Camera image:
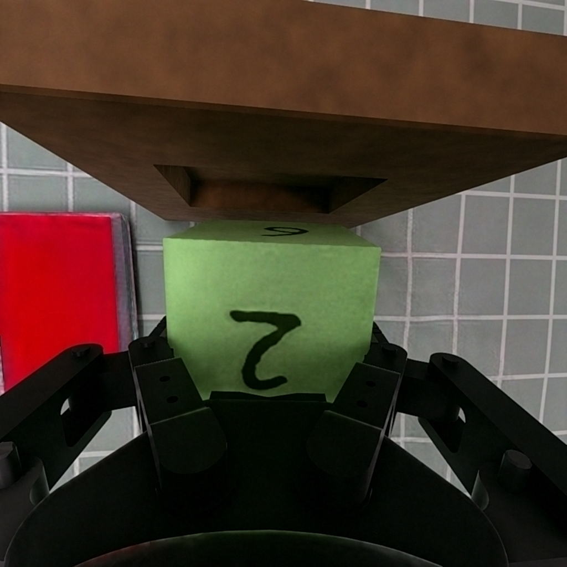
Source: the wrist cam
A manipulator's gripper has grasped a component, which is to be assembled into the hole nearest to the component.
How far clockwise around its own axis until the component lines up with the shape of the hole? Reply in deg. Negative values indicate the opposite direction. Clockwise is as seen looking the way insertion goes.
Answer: 6

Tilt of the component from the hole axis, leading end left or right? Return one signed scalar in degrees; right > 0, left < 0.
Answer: 0

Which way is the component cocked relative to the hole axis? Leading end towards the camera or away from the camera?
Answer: Towards

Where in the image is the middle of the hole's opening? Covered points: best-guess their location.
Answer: [266, 196]

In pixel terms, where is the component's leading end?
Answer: [273, 229]

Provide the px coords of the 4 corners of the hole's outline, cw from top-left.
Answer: [152, 163], [388, 178], [328, 213], [189, 206]

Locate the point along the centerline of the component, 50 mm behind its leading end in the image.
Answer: [269, 337]

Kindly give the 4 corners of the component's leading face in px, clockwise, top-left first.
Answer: [161, 237], [206, 218], [341, 224], [382, 246]

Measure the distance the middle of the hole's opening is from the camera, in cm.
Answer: 14.3 cm

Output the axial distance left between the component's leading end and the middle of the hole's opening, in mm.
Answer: 13.2 mm

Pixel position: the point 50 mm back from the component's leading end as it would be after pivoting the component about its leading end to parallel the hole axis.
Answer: [270, 345]

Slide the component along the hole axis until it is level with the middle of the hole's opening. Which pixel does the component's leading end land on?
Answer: [274, 197]

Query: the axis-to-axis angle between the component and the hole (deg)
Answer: 13°
